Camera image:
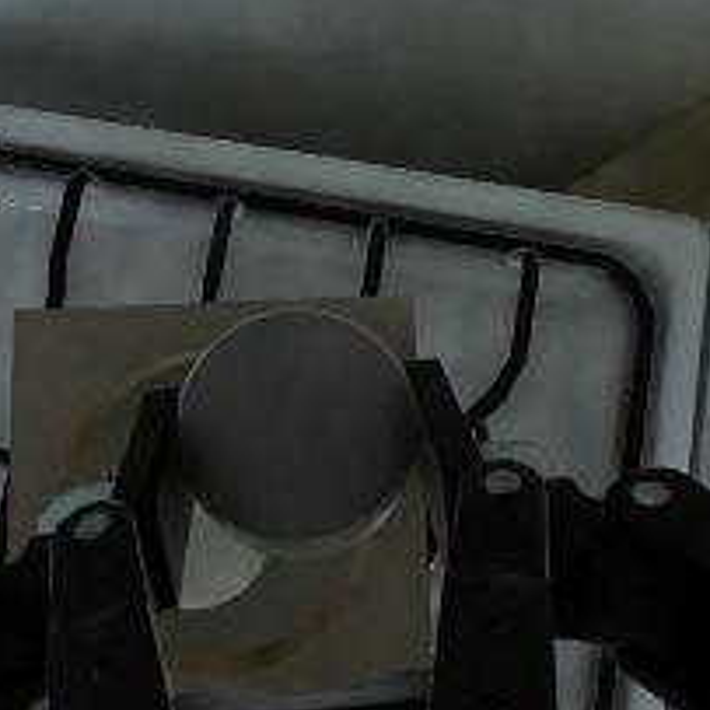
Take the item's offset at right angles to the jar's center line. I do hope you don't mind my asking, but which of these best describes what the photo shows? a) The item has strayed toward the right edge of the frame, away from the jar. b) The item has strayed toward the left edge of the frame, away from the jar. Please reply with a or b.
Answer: a

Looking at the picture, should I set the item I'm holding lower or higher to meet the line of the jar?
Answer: lower

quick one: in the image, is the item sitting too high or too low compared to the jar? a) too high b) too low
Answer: a

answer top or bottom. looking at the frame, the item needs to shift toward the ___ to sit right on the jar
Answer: bottom

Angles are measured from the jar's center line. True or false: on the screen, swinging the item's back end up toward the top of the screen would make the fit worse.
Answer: True
